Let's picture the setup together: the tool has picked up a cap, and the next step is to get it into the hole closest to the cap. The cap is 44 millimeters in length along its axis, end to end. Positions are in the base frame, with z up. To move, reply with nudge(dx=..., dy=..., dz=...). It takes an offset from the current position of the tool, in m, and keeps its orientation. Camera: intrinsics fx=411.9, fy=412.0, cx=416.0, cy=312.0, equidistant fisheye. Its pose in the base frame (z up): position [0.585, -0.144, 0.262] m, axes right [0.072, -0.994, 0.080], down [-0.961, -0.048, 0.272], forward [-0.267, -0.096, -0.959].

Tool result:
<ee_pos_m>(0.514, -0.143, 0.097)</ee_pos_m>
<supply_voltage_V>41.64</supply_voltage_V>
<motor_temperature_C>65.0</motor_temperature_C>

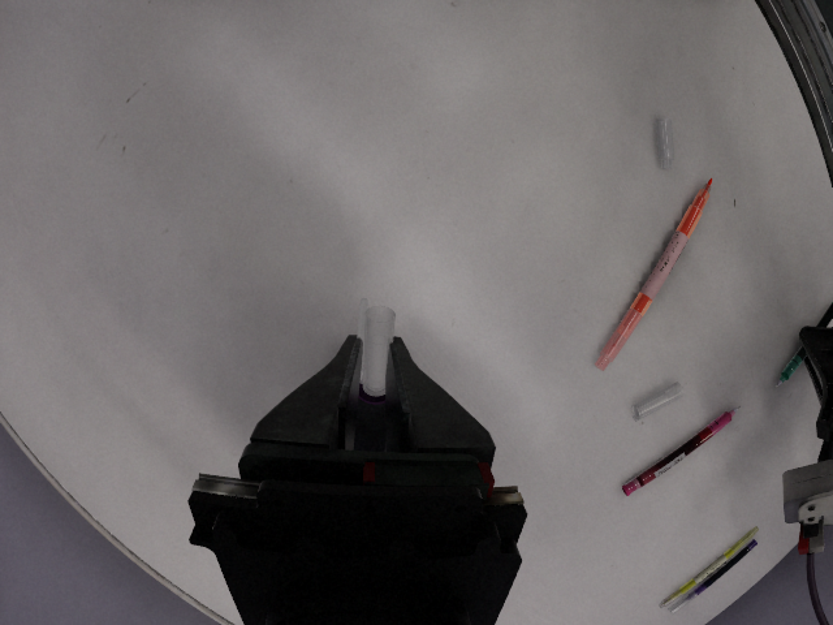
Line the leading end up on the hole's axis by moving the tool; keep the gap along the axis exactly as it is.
nudge(dx=0.000, dy=0.000, dz=0.001)
